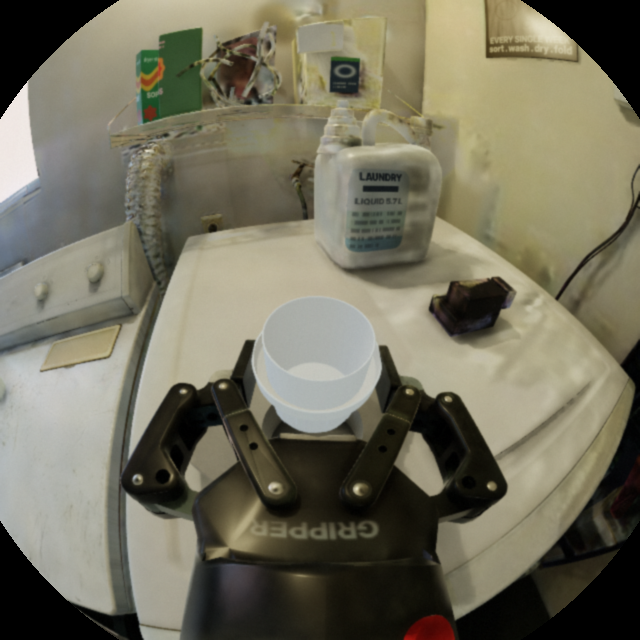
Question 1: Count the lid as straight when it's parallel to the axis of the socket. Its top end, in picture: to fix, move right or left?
left
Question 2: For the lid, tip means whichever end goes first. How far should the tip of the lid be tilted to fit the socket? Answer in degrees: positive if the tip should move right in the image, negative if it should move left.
+3°
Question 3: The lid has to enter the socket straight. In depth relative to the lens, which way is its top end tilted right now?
Toward the lens
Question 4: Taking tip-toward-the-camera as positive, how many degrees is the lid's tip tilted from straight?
-5 degrees
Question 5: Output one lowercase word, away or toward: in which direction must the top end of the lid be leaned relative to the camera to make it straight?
away
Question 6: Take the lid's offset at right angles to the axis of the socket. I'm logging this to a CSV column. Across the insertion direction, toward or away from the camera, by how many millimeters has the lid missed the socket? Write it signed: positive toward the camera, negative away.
-23
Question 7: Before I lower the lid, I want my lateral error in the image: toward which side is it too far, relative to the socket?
The right.
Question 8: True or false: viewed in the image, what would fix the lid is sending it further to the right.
False
